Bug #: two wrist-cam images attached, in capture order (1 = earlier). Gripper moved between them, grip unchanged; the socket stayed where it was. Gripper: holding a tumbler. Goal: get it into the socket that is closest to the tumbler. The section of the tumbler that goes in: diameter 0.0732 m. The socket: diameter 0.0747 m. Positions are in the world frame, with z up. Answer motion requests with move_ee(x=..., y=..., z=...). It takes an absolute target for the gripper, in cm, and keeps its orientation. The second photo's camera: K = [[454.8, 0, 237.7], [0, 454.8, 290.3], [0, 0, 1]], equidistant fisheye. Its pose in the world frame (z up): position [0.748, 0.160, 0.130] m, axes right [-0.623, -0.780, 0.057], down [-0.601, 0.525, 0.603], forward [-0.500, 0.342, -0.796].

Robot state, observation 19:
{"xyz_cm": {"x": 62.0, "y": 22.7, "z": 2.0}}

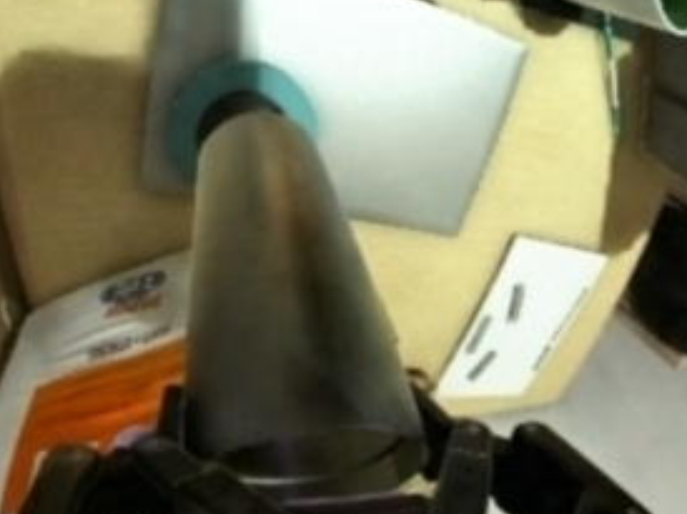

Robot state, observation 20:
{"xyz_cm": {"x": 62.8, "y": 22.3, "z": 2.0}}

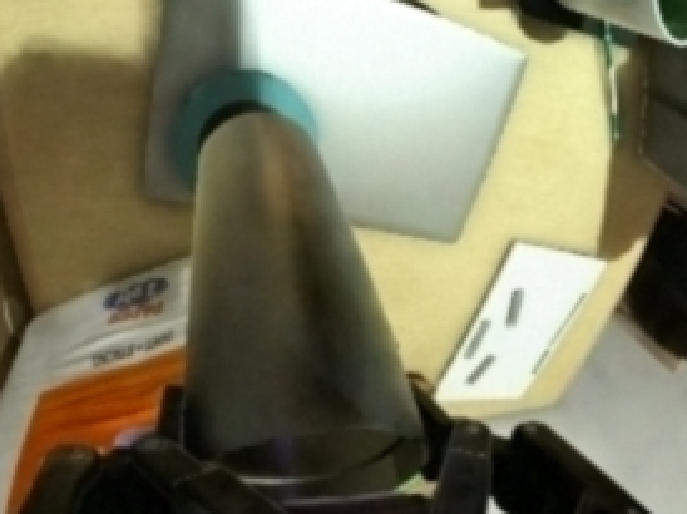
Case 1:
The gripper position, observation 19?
{"x": 62.0, "y": 22.7, "z": 2.0}
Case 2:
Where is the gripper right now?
{"x": 62.8, "y": 22.3, "z": 2.0}
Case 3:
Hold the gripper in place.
move_ee(x=62.8, y=22.3, z=2.0)
